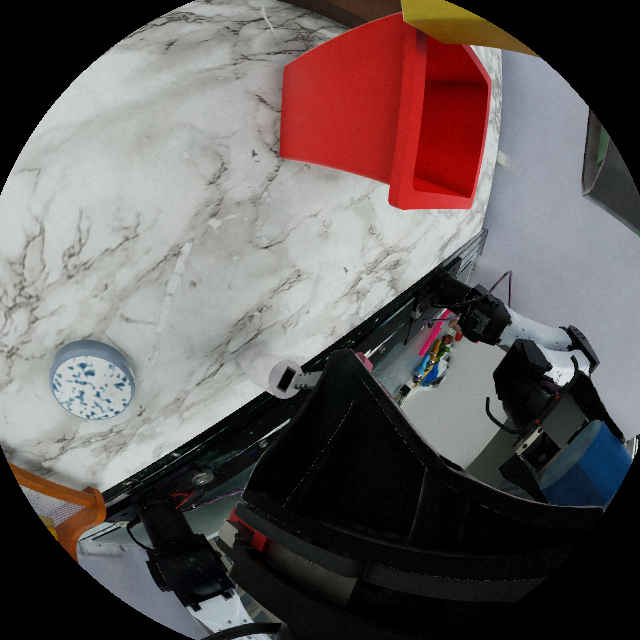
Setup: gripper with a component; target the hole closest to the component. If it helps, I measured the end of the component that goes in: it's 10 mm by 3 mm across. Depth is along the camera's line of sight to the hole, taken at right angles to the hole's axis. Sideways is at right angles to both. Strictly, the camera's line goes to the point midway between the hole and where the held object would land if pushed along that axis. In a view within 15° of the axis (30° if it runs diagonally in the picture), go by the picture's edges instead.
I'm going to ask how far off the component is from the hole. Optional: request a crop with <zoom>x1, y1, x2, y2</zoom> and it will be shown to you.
<zoom>230, 340, 330, 440</zoom>
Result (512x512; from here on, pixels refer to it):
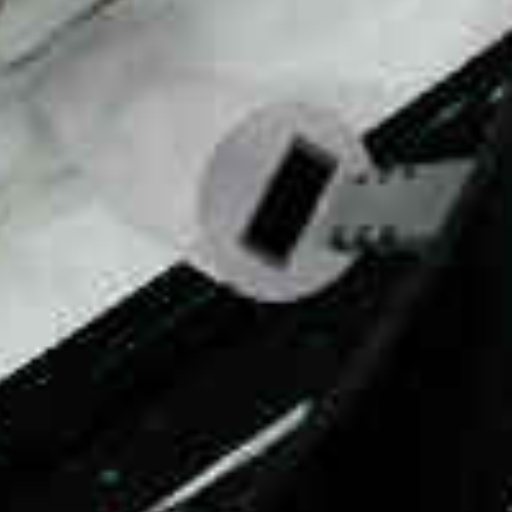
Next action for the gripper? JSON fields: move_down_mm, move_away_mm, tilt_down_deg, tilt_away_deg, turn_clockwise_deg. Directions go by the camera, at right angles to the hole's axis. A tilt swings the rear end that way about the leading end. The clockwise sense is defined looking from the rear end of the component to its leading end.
{"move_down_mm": 0.4, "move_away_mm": 3.0, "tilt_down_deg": 17, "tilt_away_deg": -6, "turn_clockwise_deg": -8}
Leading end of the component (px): (328, 214)
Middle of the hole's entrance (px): (289, 202)
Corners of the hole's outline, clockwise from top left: (293, 143), (333, 167), (285, 260), (243, 238)
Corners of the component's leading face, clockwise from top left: (335, 178), (346, 188), (320, 251), (309, 242)
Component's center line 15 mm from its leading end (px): (418, 207)
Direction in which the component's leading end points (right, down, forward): [-0.75, 0.23, 0.62]
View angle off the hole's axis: 32°
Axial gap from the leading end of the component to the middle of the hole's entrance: 14 mm
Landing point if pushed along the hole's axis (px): (272, 192)
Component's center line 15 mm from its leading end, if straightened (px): (398, 241)
